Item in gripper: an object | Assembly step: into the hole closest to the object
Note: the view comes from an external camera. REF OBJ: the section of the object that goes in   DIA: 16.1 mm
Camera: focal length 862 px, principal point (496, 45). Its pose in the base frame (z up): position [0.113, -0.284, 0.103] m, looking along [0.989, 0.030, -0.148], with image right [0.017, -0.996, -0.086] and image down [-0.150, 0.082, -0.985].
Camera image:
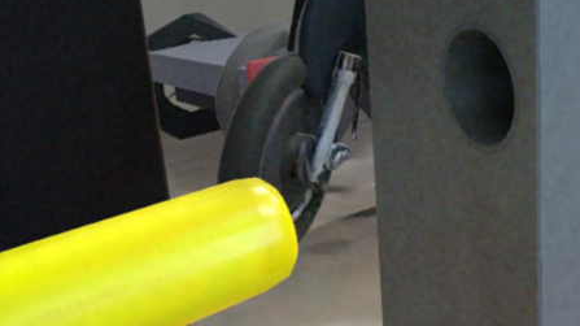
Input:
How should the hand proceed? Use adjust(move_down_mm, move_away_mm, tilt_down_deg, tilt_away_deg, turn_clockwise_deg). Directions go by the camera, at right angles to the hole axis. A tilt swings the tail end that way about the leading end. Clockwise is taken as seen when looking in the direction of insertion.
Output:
adjust(-12.1, -3.5, -4, -2, 0)
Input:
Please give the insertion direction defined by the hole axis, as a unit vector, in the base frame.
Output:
[0.61, -0.79, 0.00]
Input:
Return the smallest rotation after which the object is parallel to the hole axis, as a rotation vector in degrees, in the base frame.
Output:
[3, 3, 1]
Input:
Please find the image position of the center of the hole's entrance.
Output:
(477, 87)
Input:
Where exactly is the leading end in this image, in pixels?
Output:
(284, 222)
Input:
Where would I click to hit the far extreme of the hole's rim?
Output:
(447, 97)
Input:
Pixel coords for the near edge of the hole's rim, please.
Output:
(511, 76)
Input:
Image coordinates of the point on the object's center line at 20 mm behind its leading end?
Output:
(136, 276)
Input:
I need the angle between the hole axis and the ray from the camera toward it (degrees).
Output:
56.4 degrees
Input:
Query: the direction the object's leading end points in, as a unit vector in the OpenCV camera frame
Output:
[0.80, -0.23, 0.56]
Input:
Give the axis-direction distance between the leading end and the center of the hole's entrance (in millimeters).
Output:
34.6 mm
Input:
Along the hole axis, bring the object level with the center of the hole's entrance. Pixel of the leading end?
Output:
(484, 163)
